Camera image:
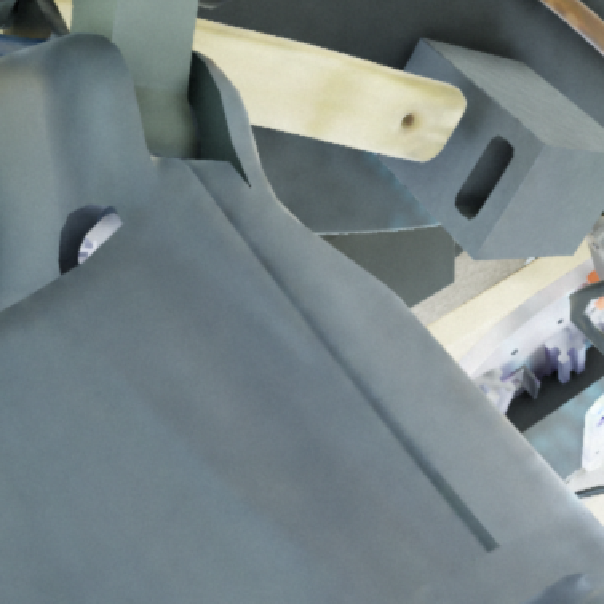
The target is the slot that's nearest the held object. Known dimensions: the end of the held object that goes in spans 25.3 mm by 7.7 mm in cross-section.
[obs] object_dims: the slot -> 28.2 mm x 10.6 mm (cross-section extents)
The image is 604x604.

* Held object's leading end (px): [449, 126]
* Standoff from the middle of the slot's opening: 15.1 mm
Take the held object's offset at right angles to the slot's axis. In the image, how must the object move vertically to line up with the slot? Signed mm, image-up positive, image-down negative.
-14.1 mm
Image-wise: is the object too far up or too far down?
Too far up
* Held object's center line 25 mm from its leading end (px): [385, 113]
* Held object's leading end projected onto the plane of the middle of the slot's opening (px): [481, 131]
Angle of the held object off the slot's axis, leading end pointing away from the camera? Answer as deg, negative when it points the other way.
-4
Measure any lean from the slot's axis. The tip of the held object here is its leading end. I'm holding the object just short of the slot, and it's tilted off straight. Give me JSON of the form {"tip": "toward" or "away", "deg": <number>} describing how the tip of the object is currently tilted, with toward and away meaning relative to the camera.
{"tip": "toward", "deg": 4}
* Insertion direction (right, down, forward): [0.79, 0.09, 0.61]
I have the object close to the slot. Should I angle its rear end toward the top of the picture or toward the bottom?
Bottom
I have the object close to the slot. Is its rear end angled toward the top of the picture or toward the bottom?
Top
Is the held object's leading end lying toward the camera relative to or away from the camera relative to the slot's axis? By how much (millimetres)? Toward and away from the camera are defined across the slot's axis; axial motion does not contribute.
2.9 mm away
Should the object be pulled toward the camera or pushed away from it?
pulled
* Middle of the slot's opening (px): [483, 178]
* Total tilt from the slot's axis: 5 degrees
